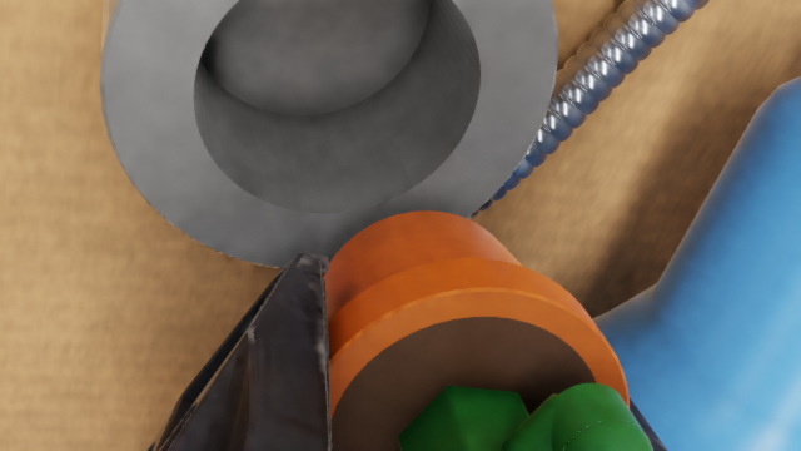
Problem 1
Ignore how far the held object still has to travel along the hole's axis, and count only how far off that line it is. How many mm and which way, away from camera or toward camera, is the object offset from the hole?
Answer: 24.5 mm away from the camera.

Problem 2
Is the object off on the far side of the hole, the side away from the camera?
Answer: Yes

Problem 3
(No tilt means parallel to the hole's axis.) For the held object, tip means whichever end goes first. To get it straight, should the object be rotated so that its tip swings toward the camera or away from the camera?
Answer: Toward the camera

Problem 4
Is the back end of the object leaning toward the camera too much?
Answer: Yes
